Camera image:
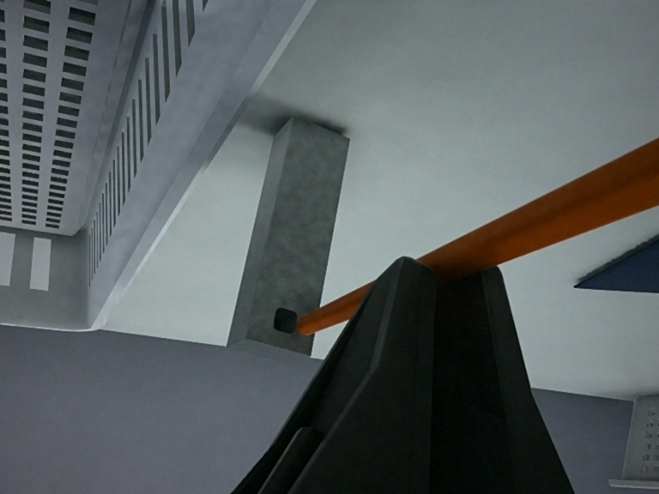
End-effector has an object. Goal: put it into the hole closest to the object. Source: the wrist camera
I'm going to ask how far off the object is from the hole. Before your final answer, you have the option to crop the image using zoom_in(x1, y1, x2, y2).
zoom_in(240, 260, 370, 390)
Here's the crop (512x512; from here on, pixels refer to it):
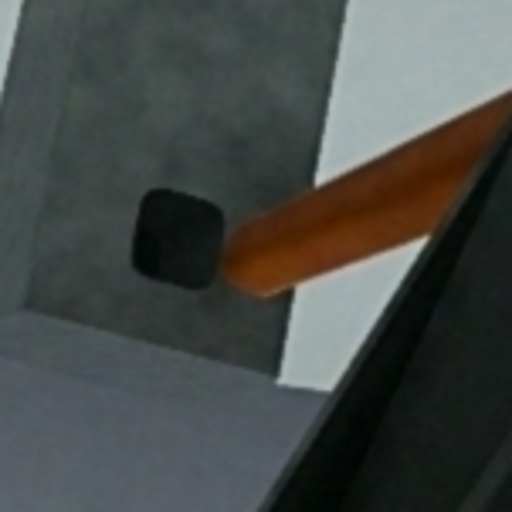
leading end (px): [249, 262]
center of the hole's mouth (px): [178, 238]
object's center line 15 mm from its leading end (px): [354, 216]
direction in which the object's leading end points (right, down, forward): [-0.44, 0.28, 0.85]
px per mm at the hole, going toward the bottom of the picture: 15.5
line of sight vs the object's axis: 27°
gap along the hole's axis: 4.3 mm
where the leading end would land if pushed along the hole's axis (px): [222, 272]
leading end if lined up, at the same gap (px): [204, 227]

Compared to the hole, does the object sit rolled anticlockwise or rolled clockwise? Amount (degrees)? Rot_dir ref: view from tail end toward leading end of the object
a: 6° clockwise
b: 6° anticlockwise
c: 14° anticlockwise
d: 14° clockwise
d

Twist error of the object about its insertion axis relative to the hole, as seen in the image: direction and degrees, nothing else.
clockwise 14°

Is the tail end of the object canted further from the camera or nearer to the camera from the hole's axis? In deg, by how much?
1° further

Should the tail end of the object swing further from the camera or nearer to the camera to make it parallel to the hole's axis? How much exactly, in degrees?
1° nearer

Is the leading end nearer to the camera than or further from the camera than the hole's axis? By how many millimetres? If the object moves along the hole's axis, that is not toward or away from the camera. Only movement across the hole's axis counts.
2.0 mm further

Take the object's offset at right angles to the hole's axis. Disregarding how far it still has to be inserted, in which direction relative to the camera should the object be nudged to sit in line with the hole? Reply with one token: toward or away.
toward
